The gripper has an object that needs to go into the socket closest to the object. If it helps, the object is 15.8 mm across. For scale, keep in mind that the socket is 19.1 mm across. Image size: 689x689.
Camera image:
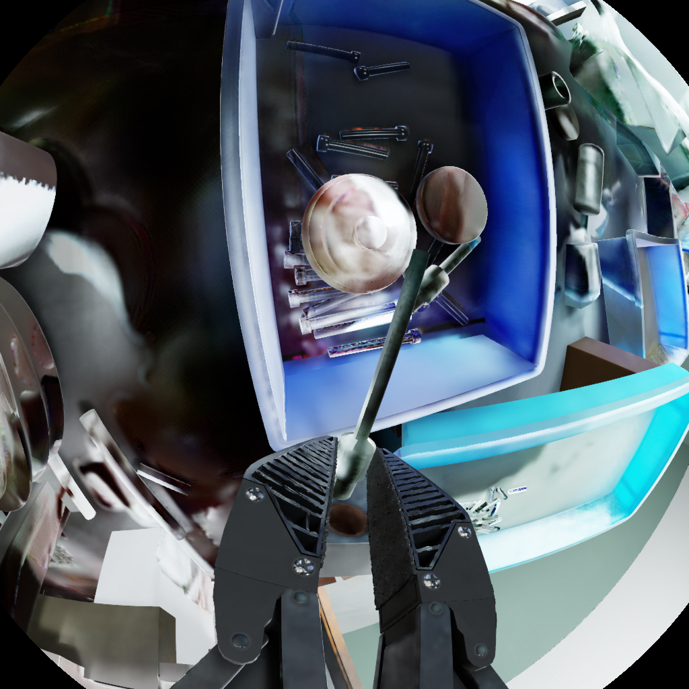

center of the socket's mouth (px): (346, 518)
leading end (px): (339, 491)
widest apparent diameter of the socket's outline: 41 px
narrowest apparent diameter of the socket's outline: 27 px
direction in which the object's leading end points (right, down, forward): [-0.27, 0.93, 0.25]
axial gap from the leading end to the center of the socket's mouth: 8.0 mm
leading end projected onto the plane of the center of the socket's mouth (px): (335, 503)
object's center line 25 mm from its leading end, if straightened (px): (354, 450)

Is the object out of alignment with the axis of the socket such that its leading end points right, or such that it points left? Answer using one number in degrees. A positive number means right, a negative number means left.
-1

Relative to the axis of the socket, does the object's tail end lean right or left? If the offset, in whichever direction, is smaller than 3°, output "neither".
neither

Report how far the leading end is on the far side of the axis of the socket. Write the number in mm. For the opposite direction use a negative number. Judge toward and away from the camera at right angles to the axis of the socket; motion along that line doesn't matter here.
7.9

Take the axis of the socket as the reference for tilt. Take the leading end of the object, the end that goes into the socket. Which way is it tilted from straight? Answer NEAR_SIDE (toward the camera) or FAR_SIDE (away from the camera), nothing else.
FAR_SIDE

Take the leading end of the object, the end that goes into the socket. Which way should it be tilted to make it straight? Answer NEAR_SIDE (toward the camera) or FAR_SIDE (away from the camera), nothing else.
NEAR_SIDE

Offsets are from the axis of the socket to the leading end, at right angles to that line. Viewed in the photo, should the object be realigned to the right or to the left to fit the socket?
Right

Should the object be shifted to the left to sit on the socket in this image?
No
